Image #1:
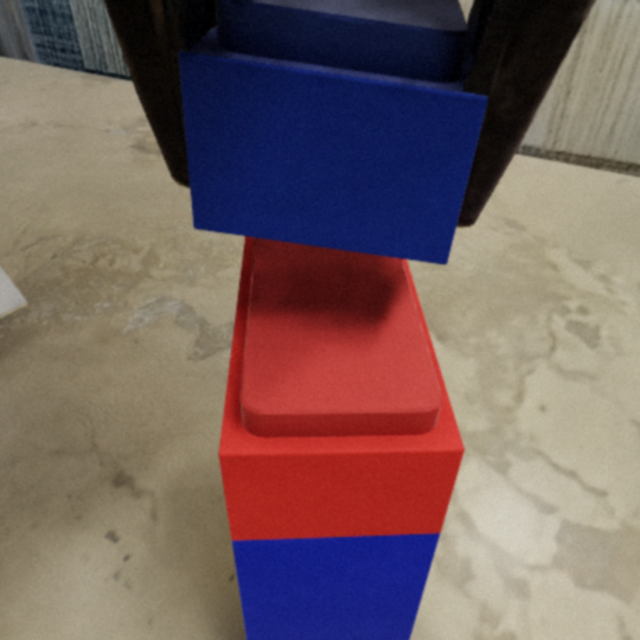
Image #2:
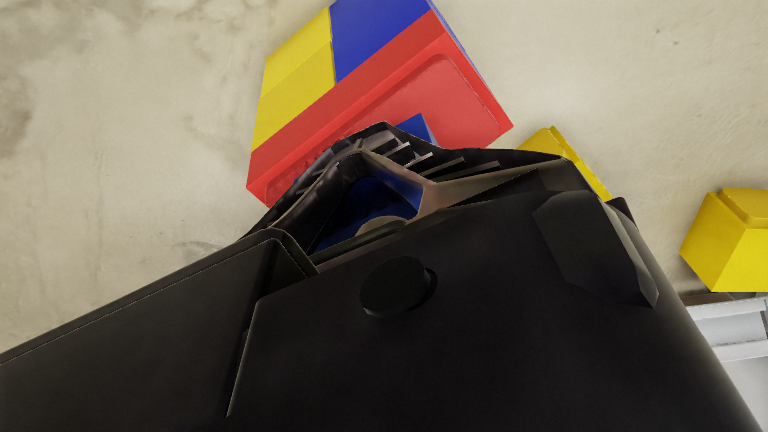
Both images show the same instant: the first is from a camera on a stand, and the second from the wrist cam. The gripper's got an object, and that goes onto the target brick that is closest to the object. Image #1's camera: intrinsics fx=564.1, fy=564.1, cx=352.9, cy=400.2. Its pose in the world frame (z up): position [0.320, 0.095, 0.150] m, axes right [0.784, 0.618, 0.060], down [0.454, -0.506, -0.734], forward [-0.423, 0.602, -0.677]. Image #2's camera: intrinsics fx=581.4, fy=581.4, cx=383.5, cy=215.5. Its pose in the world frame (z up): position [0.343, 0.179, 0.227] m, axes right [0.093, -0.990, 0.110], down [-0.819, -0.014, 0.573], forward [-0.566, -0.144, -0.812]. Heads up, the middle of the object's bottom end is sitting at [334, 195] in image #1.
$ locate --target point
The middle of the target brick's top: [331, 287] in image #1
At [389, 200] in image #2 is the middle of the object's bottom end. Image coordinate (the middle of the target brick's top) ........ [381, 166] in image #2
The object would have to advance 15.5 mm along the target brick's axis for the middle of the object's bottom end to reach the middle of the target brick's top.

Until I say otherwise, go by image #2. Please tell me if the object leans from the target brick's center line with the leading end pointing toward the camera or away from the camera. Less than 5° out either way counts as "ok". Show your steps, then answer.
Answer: If it were straight, the object would be seen about 34° from end-on
It's seen about 32° from end-on
Its rear end leans 34 - 32 = 2° toward the camera, so its leading end points away from the camera
Answer: ok
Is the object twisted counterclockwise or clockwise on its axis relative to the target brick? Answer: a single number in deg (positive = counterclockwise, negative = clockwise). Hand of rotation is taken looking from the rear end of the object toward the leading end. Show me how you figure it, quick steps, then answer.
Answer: Across its leading end, its midline runs from [329, 230] to [451, 169]
Matched to the target brick, that would run from [336, 238] to [445, 160]
So it's rolled about 10° clockwise
Answer: -10
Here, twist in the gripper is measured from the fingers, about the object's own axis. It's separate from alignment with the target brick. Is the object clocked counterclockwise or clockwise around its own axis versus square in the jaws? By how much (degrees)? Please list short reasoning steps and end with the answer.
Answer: Across its leading end, its midline runs from [329, 230] to [451, 169]
Square in the fingers, that would run from [329, 230] to [451, 168]
So it's rolled about 0°
Answer: 0°
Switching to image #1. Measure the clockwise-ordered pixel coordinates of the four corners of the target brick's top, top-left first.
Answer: [256, 208], [389, 211], [449, 410], [236, 413]
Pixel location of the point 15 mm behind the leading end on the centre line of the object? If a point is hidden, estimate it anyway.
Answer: [344, 81]
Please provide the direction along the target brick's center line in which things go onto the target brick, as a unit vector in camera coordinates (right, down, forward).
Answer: [-0.06, 0.73, 0.68]
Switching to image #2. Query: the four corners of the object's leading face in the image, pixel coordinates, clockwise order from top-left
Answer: [292, 179], [420, 111], [478, 220], [362, 275]
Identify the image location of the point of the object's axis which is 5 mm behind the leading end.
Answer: [391, 212]
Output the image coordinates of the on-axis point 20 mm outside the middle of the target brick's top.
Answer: [390, 211]
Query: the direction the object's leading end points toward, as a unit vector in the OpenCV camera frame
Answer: [-0.09, -0.54, 0.84]
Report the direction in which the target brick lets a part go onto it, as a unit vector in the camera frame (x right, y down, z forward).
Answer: [-0.11, -0.57, 0.81]
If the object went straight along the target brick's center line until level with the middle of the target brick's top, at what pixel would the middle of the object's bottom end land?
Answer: [382, 166]
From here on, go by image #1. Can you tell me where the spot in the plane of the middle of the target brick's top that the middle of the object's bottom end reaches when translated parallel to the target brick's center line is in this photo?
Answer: [331, 288]
